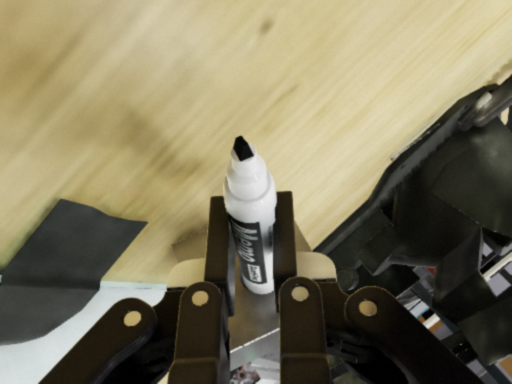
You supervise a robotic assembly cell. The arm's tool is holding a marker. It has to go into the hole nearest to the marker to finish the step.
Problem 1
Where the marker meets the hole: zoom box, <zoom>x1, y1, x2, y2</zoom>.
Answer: <zoom>160, 170, 330, 340</zoom>
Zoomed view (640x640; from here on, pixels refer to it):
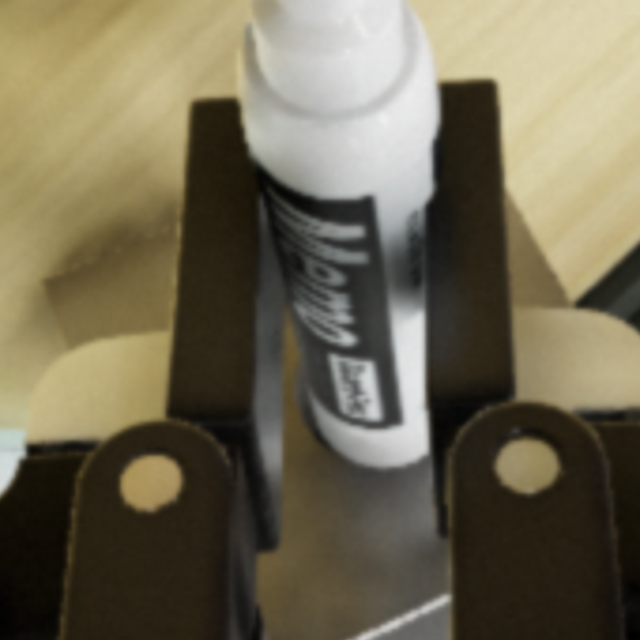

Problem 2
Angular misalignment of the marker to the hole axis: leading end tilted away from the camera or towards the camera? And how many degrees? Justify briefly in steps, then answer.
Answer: If it were straight, the marker would be seen about 21° from end-on
It's seen about 17° from end-on
Its back end leans 21 - 17 = 4° towards the camera, so its leading end points away from the camera
Answer: 4 degrees away

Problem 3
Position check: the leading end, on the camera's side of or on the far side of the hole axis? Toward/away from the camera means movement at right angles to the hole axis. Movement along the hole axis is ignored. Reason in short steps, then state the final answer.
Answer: Leading end at (384, 398), hole at (381, 380)
Gap along the axis ≈ 2.2 mm
Pushed straight in, it lands at (385, 404)
Its miss has a component of 23.7 px towards the camera
Scale that way ≈ 7.4 px/mm
Offset = 23.7 / 7.4 = 3.2 mm
Answer: camera's side

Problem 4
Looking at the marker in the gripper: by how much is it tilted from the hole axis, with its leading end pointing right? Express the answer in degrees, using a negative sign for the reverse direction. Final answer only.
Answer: 1
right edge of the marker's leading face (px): (456, 390)
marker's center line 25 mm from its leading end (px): (374, 332)
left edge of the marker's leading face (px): (312, 405)
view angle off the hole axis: 22 degrees
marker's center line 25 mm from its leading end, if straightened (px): (376, 318)
